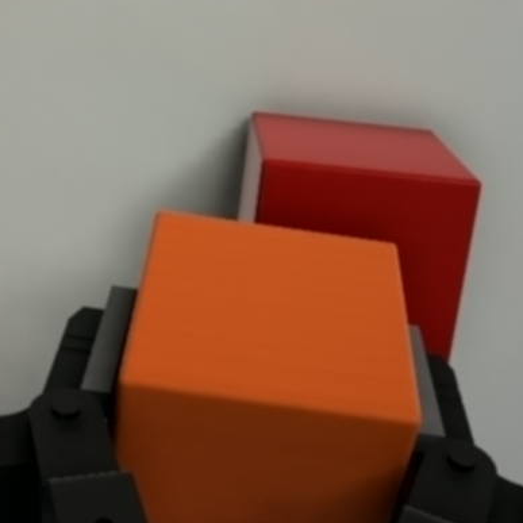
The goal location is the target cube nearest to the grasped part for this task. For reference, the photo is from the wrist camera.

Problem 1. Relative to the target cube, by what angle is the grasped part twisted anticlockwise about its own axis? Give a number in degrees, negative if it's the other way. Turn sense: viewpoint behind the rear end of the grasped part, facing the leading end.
-1.2
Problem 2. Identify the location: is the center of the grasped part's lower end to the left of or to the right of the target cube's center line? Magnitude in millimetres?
23.6 mm left
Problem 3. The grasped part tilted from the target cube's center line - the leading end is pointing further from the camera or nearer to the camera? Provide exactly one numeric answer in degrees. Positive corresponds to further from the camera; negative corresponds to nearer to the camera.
-13.7
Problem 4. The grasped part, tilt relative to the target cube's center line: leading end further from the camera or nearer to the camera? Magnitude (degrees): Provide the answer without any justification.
13.7 degrees nearer
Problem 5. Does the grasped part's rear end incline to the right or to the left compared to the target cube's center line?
Left
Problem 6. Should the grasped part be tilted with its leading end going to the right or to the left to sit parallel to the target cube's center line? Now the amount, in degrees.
8.8 degrees left
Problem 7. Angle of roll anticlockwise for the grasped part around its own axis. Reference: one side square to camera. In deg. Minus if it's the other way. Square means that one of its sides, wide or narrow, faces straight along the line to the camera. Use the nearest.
-6.0
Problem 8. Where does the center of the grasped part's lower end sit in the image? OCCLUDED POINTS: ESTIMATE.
(259, 317)
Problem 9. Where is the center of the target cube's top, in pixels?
(358, 275)
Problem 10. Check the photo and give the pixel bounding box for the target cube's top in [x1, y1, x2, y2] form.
[236, 159, 484, 383]
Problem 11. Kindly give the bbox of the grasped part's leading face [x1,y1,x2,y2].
[136, 207, 397, 415]
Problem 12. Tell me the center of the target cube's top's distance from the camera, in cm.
22.8 cm
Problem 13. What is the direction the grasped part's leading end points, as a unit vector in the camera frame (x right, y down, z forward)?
[0.05, -0.50, 0.87]
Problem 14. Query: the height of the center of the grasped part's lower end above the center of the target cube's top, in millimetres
10.1
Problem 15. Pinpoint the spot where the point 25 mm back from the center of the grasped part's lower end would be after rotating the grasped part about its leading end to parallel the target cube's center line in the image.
(267, 371)
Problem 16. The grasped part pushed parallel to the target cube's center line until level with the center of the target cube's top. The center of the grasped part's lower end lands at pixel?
(257, 298)
